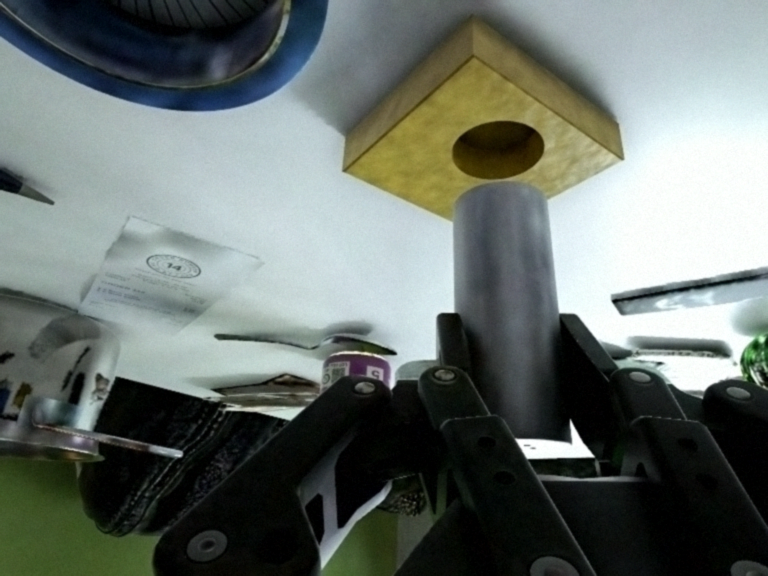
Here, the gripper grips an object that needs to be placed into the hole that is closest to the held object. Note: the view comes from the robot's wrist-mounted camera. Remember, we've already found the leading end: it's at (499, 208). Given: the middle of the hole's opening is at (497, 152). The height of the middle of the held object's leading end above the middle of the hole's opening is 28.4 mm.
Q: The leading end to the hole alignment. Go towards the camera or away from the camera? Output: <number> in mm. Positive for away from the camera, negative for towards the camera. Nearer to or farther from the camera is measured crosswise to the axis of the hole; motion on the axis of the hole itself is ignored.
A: 6.2
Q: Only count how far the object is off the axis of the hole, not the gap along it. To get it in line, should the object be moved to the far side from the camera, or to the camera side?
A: To the far side from the camera, 6.2 mm.
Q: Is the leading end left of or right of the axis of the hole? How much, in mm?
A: 0.1 mm left
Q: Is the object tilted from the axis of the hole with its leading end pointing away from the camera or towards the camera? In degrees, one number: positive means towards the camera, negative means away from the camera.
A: 0
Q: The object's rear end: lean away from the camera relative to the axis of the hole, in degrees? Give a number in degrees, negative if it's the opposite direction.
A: 0
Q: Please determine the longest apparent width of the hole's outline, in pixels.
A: 93
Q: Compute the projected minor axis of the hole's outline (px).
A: 58
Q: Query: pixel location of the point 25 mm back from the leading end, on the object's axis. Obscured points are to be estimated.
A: (503, 275)
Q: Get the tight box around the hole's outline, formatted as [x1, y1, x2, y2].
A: [451, 121, 544, 179]
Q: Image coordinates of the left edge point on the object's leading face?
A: (452, 212)
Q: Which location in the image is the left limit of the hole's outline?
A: (451, 156)
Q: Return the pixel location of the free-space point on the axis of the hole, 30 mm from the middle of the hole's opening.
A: (500, 221)
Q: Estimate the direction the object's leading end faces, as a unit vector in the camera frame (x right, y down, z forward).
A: [0.04, -0.91, 0.41]
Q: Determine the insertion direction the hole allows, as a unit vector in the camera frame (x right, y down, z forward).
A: [0.05, -0.91, 0.41]
